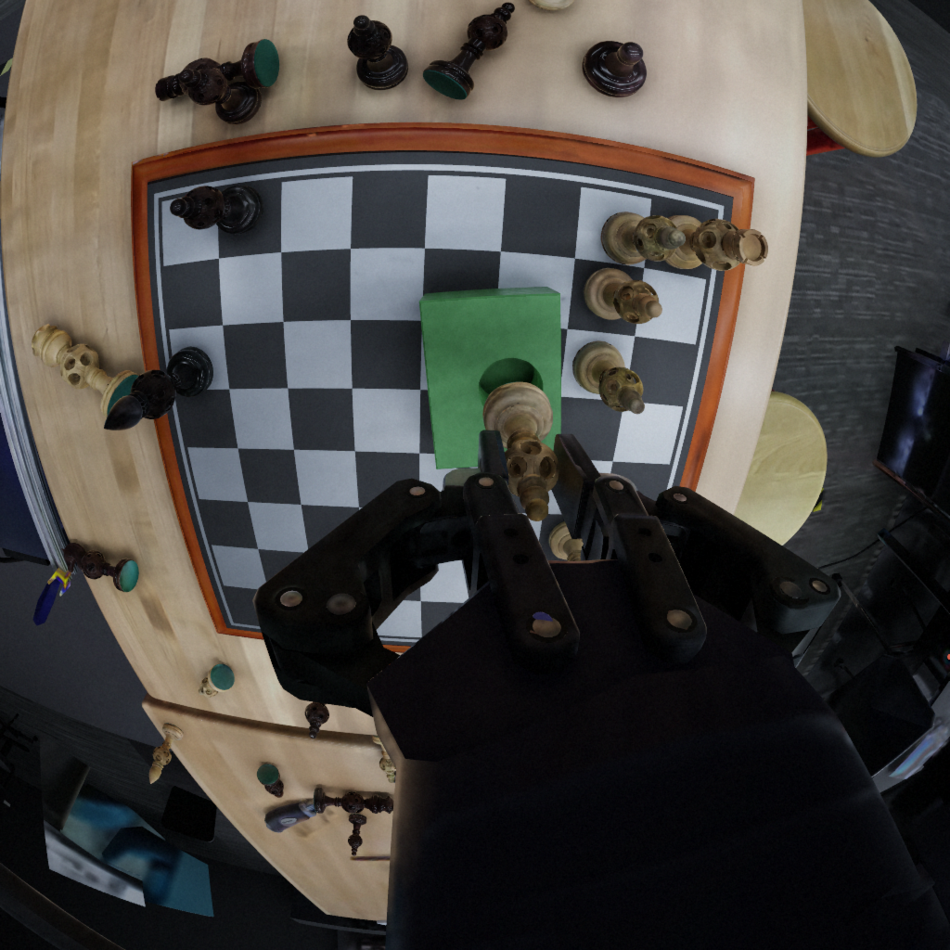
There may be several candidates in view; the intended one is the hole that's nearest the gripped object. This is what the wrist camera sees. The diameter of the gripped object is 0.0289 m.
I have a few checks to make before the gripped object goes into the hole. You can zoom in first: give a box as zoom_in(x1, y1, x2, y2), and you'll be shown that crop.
zoom_in(390, 290, 670, 570)
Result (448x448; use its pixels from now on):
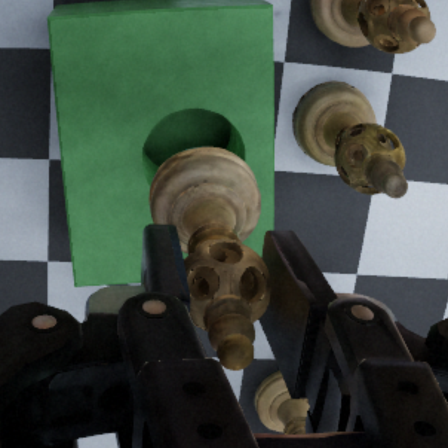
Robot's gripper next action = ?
Swing the gripped object's rear end 3° right and 8° closer to the camera, pivoting on its leading end. Then guide it straight in.
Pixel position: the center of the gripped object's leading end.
[202, 193]
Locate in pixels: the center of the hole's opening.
[194, 158]
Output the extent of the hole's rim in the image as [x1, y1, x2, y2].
[141, 108, 245, 207]
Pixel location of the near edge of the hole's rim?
[178, 110]
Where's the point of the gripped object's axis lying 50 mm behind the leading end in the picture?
[224, 307]
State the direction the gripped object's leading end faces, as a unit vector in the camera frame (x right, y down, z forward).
[-0.02, -0.59, 0.81]
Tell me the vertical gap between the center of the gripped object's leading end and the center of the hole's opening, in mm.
30.7 mm
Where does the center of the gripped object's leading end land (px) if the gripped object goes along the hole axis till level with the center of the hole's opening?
[192, 158]
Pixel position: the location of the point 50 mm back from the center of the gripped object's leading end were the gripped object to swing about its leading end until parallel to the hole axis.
[227, 277]
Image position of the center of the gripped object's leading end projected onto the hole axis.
[204, 193]
